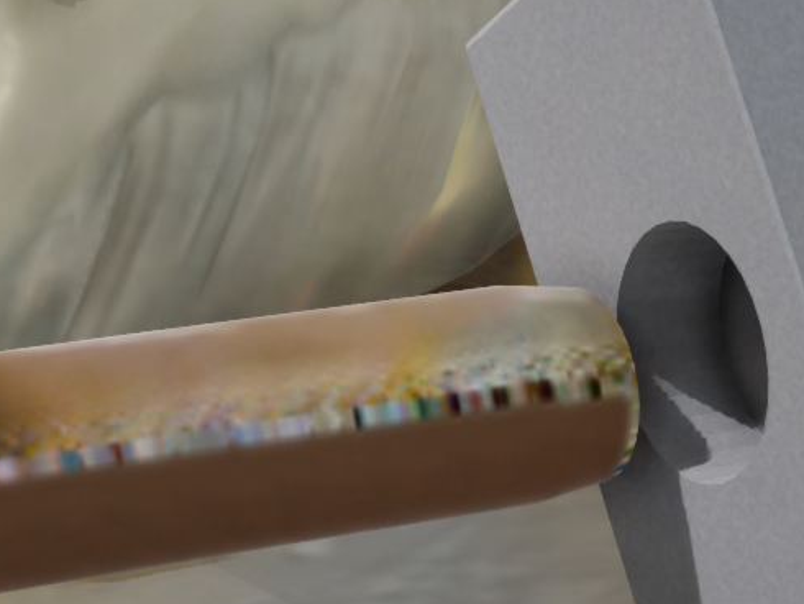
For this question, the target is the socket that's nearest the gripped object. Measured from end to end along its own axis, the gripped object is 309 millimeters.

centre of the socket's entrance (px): (689, 355)
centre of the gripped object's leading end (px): (598, 384)
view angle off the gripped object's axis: 59 degrees
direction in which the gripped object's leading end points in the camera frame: [0.89, -0.13, 0.44]
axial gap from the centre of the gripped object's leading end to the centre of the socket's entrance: 1.5 mm
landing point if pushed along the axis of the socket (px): (608, 383)
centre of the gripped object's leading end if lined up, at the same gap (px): (678, 357)
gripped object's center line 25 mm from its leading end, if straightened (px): (422, 417)

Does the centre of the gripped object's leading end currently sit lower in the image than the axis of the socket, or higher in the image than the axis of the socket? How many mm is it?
1.6 mm lower

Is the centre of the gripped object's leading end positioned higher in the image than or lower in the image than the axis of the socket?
lower

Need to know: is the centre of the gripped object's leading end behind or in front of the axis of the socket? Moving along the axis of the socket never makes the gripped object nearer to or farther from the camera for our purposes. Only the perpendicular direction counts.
behind

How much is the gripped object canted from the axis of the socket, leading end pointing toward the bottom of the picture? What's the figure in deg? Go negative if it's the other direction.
1
